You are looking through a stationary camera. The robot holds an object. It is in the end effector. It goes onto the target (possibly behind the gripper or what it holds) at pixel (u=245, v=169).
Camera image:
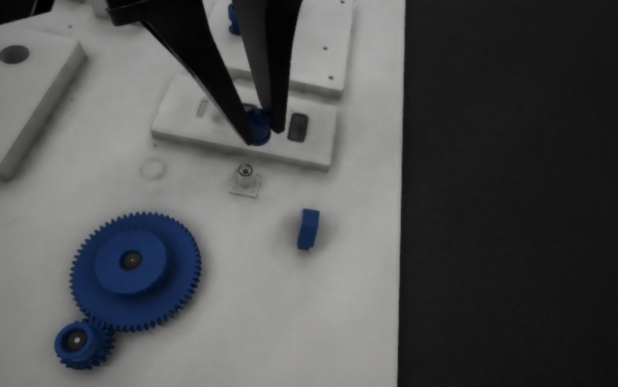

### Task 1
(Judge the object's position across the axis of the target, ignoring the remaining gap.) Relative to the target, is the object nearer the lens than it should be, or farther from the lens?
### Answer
Farther
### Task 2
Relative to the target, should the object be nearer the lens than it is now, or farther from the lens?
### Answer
Nearer
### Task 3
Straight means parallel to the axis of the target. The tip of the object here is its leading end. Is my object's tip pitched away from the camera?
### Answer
Yes.
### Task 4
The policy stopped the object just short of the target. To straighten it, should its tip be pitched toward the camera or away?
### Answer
Its tip should be pitched toward the camera.
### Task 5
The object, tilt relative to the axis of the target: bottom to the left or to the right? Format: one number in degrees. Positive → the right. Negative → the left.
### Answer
2
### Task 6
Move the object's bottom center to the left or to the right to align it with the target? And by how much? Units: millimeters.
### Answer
Left, 6.4 mm
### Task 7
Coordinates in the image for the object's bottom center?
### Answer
(257, 134)
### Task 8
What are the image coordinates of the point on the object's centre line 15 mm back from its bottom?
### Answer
(257, 118)
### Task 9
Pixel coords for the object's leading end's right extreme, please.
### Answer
(270, 134)
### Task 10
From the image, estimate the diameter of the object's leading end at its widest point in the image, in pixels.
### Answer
27 px
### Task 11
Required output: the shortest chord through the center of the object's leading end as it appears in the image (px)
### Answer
24 px
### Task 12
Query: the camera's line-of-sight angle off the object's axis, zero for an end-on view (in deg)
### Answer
30°
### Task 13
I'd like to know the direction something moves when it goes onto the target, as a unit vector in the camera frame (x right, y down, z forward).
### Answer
[-0.14, 0.46, 0.88]
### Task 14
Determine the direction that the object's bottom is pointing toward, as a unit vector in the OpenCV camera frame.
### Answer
[-0.12, 0.36, 0.92]
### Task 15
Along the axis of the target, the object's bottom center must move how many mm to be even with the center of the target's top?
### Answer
28.7 mm
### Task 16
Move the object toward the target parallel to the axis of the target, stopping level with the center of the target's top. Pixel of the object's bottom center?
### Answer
(256, 163)
